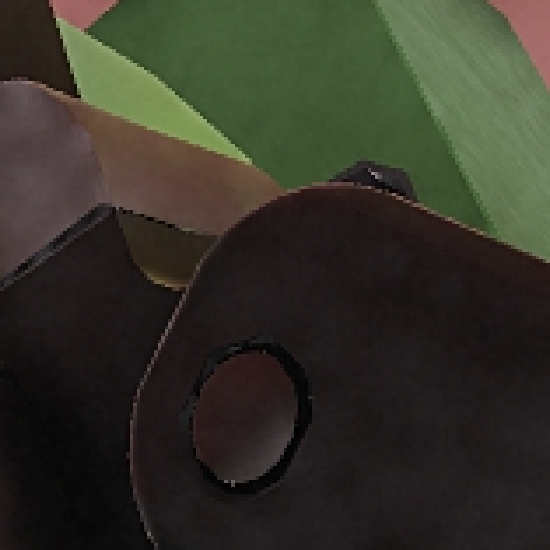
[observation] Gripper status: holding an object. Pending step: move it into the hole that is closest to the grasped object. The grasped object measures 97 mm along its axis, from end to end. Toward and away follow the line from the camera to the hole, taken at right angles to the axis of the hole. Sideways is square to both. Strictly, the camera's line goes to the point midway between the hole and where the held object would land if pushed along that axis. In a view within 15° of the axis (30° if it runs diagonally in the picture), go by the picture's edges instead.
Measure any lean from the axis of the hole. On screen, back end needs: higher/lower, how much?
Higher, 4°

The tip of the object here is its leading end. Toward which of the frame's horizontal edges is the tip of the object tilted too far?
Toward the top edge

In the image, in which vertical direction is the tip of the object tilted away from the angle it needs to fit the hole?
Up

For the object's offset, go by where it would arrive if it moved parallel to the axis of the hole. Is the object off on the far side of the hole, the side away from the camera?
No

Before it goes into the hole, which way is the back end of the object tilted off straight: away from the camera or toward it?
The back end is tilted 5° toward the camera.
